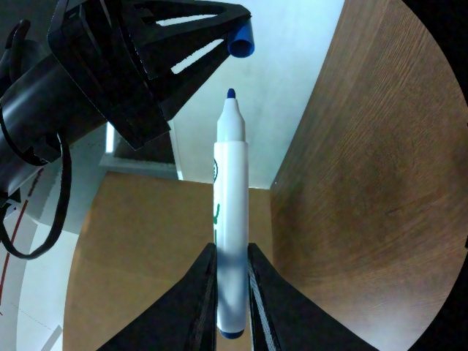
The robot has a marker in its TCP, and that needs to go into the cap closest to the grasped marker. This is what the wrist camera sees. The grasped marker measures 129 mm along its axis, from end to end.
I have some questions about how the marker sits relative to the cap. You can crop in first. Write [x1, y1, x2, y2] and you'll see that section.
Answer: [170, 30, 320, 180]
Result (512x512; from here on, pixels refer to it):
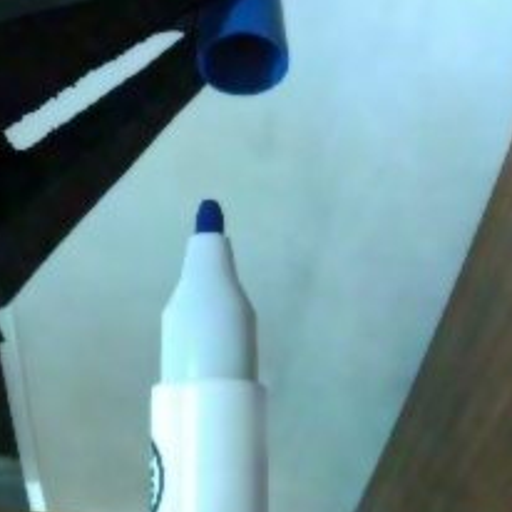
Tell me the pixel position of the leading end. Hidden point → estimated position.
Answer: (209, 199)
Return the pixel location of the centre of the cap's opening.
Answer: (243, 63)
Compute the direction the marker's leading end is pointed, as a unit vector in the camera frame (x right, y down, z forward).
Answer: [0.00, -1.00, 0.02]
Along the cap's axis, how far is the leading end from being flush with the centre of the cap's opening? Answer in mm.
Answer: 31 mm
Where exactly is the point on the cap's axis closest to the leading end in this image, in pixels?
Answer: (247, 197)
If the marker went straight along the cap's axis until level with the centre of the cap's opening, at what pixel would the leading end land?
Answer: (211, 65)
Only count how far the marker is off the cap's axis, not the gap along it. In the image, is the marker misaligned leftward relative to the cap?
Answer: Yes
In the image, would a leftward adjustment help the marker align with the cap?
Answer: No
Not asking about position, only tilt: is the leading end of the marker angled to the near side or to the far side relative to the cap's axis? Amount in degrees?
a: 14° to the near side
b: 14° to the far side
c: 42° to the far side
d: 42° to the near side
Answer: a
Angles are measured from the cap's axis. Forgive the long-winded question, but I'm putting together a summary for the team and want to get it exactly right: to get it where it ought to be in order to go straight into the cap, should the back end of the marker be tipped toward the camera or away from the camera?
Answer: Toward
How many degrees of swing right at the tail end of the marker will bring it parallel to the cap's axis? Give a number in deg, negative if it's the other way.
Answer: 0
